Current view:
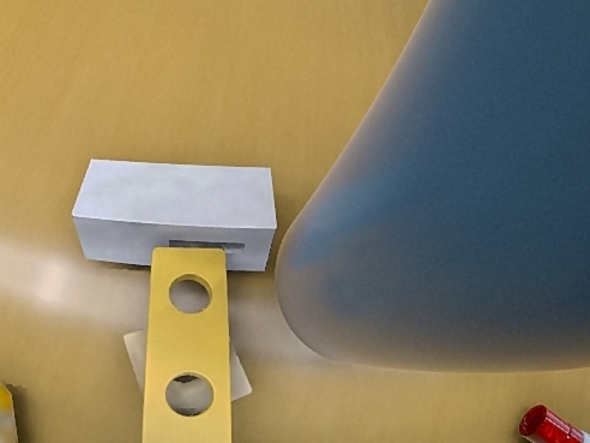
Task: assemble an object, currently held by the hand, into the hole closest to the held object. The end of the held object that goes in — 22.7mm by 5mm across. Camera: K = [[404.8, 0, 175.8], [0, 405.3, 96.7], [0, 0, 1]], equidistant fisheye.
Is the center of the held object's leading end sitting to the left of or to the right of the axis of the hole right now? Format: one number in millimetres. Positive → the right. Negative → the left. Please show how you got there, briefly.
Leading end at [189, 249], hole at [206, 247]
Gap along the axis ≈ 1.5 mm
Pushed straight in, it lands at [189, 245]
Its miss has a component of 16.9 px to the left
Scale that way ≈ 3.18 px/mm
Offset = 16.9 / 3.18 = 5.3 mm
So: -5.3
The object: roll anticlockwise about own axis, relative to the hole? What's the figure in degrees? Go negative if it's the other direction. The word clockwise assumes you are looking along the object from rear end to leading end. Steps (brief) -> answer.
Across its leading end, its midline runs from [154, 247] to [223, 251]
Matched to the hole, that would run from [154, 249] to [224, 249]
So it's rolled about 7° clockwise
So: -7
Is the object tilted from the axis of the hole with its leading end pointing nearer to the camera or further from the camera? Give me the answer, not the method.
Nearer
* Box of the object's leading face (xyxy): [153, 243, 225, 254]
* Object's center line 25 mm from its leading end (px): [188, 325]
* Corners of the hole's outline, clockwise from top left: [168, 239], [244, 243], [243, 253], [169, 250]
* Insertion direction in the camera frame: [0.09, -0.55, 0.83]
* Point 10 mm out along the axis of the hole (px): [204, 273]
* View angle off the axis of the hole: 55 degrees
